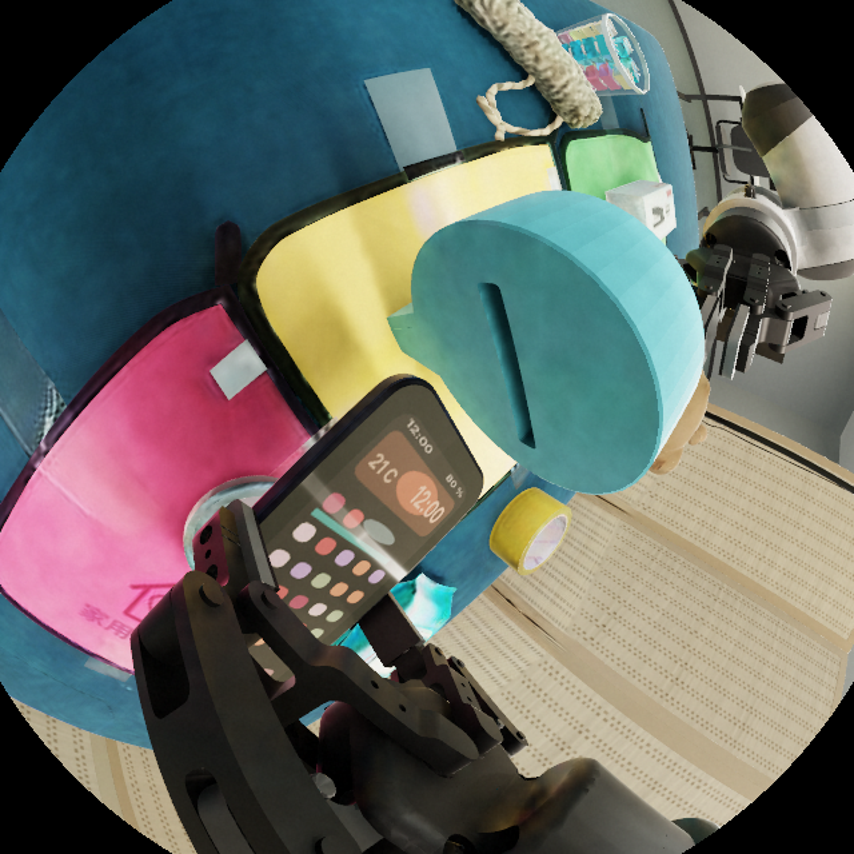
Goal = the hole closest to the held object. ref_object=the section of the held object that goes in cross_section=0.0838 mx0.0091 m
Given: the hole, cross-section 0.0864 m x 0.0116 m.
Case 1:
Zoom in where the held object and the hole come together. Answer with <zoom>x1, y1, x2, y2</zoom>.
<zoom>80, 160, 610, 690</zoom>
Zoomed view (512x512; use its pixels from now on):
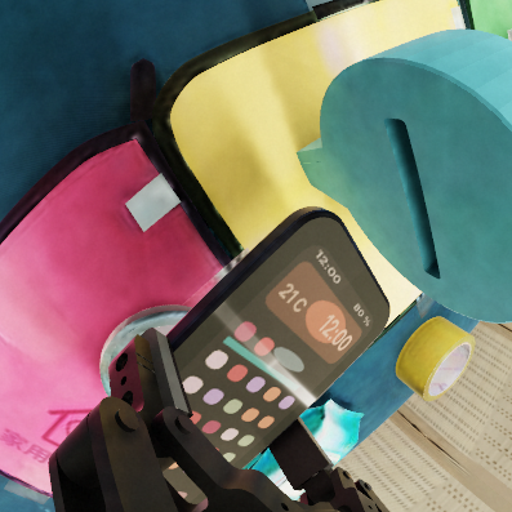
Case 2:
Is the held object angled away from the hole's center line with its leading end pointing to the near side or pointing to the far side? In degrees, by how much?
4° to the near side
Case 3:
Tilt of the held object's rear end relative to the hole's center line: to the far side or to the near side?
far side
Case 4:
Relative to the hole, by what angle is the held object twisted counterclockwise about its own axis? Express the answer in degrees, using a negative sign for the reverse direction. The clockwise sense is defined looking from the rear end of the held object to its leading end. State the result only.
-1
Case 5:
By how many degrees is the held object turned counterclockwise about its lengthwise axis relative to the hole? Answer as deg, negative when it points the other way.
-1
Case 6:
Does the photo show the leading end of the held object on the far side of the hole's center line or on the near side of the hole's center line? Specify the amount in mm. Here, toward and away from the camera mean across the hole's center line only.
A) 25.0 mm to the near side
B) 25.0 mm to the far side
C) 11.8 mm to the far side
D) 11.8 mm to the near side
C
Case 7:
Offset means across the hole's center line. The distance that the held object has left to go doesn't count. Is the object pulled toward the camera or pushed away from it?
pushed
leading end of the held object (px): [364, 263]
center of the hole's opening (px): [417, 209]
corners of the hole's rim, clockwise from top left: [382, 117], [404, 119], [441, 280], [424, 271]
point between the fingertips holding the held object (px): [219, 387]
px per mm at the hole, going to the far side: 1.2
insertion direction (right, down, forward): [0.75, -0.60, 0.27]
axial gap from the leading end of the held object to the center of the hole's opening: 30.7 mm
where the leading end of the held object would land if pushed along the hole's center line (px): [411, 223]
